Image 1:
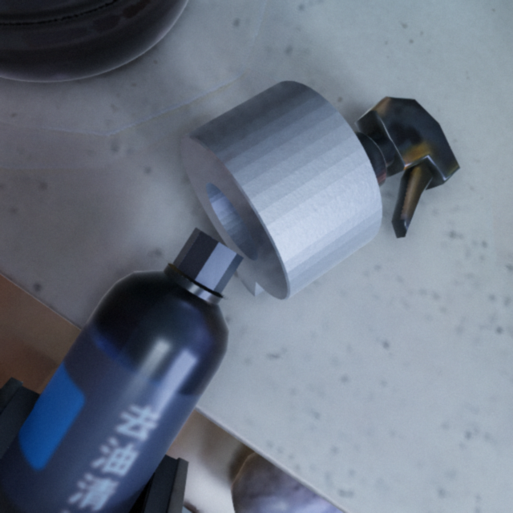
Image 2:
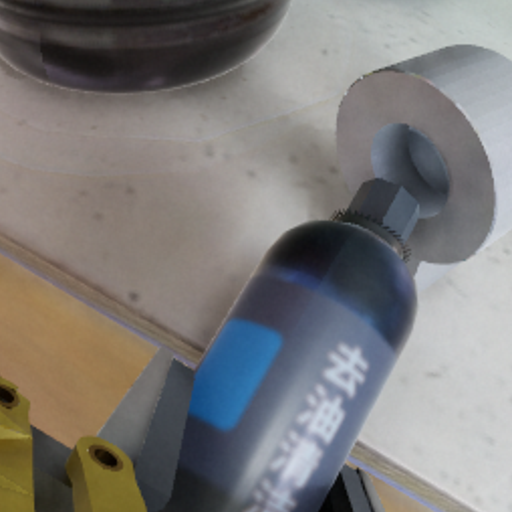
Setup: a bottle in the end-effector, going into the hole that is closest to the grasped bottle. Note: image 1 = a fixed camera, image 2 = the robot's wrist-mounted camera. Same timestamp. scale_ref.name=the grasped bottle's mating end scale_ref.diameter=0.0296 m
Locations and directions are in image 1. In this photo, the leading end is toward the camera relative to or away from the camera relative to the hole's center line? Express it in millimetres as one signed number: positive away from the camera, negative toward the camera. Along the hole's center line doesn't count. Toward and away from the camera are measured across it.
8.5
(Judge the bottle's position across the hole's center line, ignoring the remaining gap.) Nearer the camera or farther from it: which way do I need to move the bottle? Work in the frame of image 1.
Nearer the camera.
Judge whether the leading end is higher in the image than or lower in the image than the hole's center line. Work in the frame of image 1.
lower
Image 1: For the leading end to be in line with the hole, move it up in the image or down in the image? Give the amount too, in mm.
up, 3.8 mm
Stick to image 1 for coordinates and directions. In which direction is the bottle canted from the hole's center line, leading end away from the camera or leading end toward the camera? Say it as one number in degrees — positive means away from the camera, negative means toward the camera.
-10
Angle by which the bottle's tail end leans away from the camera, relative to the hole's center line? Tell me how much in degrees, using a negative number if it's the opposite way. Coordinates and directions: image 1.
10
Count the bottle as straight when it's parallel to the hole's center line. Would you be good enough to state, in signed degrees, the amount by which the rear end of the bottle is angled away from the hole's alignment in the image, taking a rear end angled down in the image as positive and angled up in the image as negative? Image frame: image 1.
+25°
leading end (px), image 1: (219, 242)
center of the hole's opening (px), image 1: (231, 222)
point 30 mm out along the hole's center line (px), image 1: (157, 269)
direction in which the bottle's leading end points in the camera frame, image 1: [0.54, -0.84, 0.02]
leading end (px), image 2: (391, 199)
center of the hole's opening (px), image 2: (408, 171)
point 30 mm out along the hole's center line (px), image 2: (340, 207)
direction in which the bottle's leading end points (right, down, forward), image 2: [0.49, -0.86, 0.14]
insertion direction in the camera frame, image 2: [0.77, -0.55, 0.33]
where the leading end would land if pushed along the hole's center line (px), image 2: (402, 193)
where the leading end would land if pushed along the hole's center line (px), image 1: (232, 234)
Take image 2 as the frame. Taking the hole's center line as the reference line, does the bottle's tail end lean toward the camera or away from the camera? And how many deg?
away, 5 deg
